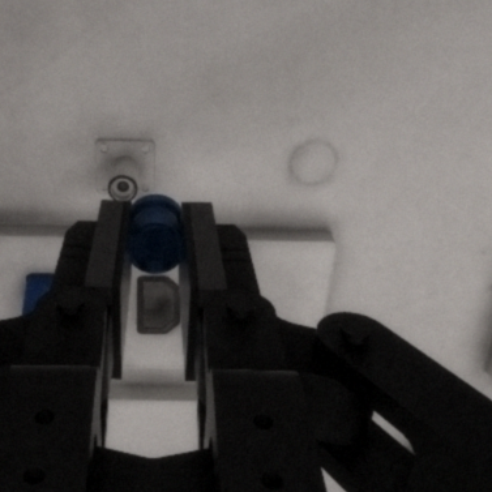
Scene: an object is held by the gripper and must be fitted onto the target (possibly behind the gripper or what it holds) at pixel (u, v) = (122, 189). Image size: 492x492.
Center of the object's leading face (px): (155, 219)
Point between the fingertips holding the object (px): (154, 252)
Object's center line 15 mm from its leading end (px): (155, 249)
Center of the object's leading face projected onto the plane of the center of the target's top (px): (155, 179)
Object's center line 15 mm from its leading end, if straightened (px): (155, 249)
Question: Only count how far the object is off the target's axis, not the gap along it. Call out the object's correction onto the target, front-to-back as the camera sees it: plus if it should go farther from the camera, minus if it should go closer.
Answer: +3.7 mm
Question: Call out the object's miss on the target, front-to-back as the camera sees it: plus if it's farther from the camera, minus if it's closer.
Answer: -3.7 mm
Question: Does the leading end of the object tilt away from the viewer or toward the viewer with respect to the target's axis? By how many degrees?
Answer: 0°
